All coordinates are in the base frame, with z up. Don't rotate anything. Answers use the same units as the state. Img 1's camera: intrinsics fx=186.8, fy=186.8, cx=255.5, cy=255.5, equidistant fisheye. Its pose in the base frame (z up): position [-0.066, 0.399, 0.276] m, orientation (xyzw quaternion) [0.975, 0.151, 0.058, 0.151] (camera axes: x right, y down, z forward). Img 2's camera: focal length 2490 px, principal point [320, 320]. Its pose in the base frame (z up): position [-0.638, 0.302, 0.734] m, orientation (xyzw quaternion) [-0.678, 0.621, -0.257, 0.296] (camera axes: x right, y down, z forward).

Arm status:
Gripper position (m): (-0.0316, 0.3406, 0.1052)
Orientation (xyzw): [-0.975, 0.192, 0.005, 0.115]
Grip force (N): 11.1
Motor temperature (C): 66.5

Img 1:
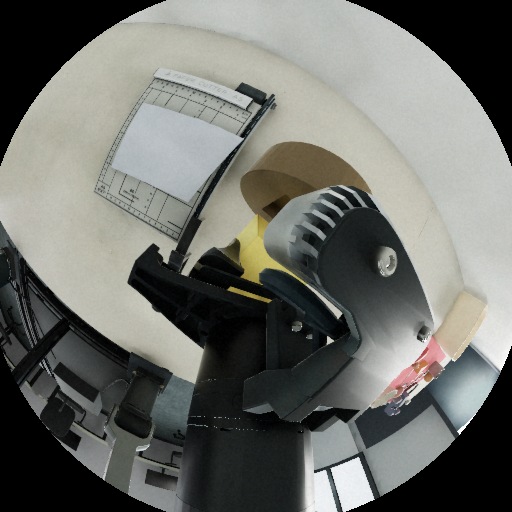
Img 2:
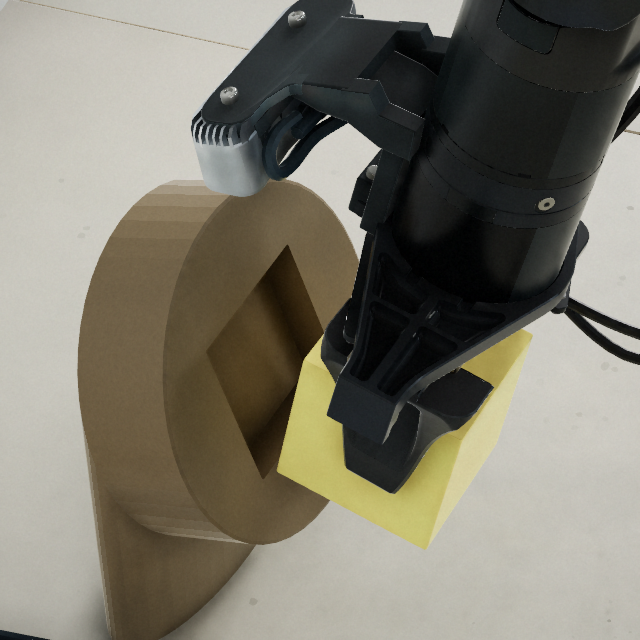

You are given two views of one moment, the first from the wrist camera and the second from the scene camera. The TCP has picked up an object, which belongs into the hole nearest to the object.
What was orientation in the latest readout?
[-0.975, 0.192, 0.005, 0.115]
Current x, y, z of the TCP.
(-0.0316, 0.3406, 0.1052)
